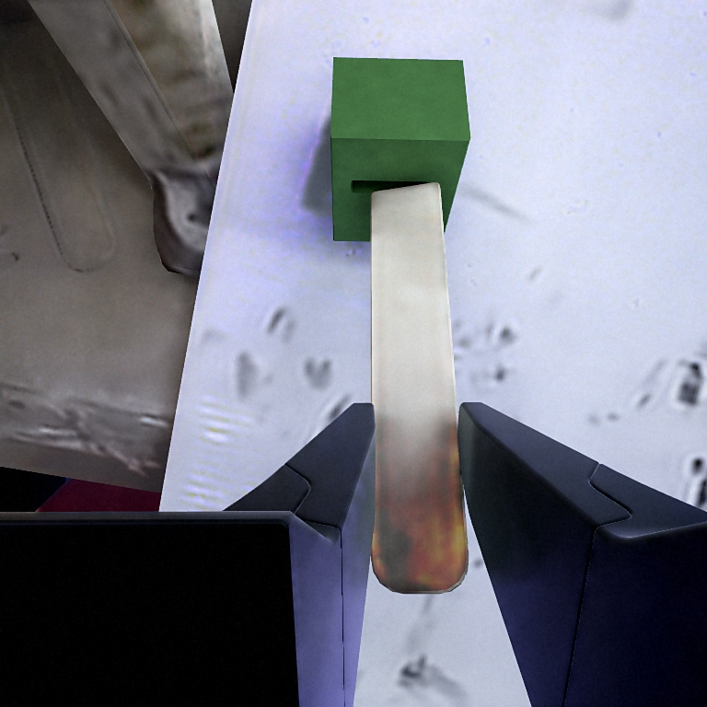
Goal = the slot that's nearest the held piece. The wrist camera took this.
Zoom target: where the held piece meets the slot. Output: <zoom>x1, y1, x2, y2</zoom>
<zoom>180, 100, 550, 470</zoom>
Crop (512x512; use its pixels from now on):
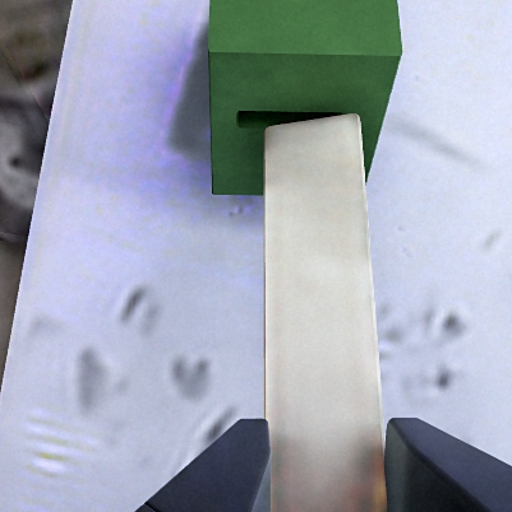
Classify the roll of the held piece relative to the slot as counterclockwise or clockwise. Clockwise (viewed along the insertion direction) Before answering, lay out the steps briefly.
Across its leading end, its midline runs from [264, 130] to [359, 115]
Matched to the slot, that would run from [263, 122] to [359, 124]
So it's rolled about 14° counterclockwise
=> Counterclockwise
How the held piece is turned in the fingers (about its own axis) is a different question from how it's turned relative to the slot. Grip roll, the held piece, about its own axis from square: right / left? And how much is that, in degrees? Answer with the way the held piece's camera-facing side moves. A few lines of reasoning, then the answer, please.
Across its leading end, its midline runs from [264, 130] to [359, 115]
Square in the fingers, that would run from [263, 123] to [359, 123]
So it's rolled about 13° left
=> Left, 13 deg
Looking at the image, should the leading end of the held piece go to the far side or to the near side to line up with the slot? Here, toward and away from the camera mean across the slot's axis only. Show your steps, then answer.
Leading end at [311, 123], slot at [289, 120]
Gap along the axis ≈ 2.7 mm
Pushed straight in, it lands at [311, 111]
Its miss has a component of 7.5 px to the near side
Scale that way ≈ 3.62 px/mm
Offset = 7.5 / 3.62 = 2.1 mm
=> Far side
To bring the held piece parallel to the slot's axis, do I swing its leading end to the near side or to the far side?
Near side
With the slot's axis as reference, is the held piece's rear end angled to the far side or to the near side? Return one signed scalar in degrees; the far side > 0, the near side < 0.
-3
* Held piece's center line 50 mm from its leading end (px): [321, 363]
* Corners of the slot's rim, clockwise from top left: [236, 110], [344, 112], [340, 129], [236, 127]
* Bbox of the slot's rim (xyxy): [236, 110, 344, 129]
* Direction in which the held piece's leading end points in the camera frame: [0.01, -0.89, 0.46]
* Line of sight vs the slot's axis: 49 deg
